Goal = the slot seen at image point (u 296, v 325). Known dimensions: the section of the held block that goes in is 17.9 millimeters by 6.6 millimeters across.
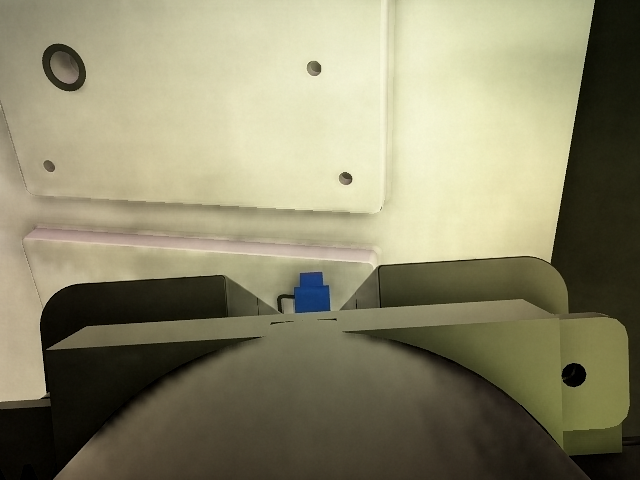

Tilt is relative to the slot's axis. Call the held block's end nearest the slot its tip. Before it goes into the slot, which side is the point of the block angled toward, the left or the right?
It's angled toward the left.

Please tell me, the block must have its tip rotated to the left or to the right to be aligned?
To the right.

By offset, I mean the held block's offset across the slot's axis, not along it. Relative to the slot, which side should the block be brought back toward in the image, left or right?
Left

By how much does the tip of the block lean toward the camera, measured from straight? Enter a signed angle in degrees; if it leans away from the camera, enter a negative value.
-5°

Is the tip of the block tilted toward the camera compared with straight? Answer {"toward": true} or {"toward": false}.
{"toward": false}

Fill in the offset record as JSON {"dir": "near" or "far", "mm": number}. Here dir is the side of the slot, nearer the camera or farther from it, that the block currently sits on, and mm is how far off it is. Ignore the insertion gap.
{"dir": "near", "mm": 15.9}

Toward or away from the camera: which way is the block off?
Toward the camera

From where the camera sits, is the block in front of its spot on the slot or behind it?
in front
